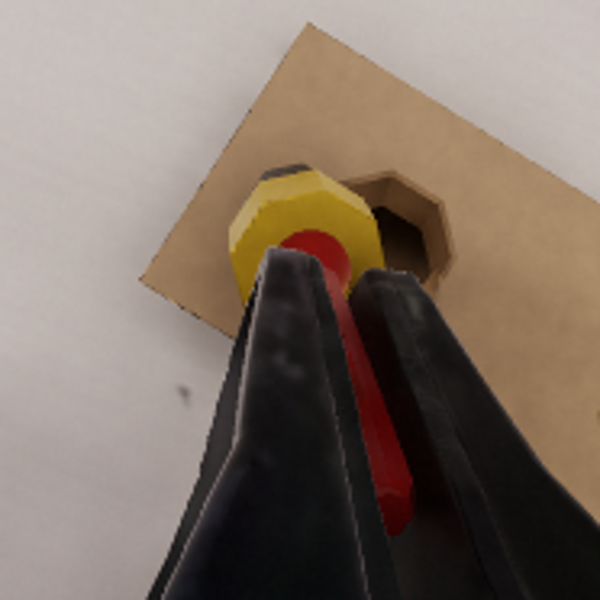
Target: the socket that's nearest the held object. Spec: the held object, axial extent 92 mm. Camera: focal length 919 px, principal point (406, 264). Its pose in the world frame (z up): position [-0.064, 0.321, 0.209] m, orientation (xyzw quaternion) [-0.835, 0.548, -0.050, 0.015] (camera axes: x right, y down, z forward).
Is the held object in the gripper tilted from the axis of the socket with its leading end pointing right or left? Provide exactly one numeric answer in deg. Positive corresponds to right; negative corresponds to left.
-7
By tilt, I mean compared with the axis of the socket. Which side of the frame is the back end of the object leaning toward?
Right
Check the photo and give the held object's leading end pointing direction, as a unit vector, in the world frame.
[0.31, 0.27, -0.91]
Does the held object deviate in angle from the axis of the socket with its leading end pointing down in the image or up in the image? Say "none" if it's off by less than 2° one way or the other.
Up
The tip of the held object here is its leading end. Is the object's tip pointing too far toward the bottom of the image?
No
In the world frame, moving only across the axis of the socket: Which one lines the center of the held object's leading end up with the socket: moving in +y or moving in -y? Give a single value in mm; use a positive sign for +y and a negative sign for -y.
-16
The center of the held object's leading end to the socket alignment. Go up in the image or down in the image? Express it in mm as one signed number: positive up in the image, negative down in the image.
-5
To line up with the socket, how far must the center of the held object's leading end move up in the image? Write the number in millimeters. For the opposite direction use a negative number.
-5
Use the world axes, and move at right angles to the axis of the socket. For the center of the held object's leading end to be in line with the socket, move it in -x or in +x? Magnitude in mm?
+x, 1 mm
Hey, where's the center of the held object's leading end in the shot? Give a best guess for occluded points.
(293, 210)
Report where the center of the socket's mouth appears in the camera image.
(380, 245)
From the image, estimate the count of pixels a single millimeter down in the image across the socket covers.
5.5
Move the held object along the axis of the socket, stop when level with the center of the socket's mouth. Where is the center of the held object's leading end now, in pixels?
(295, 215)
